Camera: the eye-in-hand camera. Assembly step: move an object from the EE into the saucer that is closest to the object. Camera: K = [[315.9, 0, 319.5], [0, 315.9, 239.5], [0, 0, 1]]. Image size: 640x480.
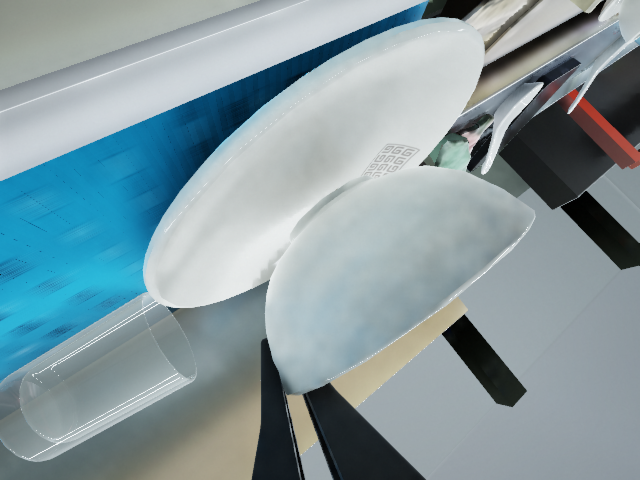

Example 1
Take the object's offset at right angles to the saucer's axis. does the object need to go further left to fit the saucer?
no
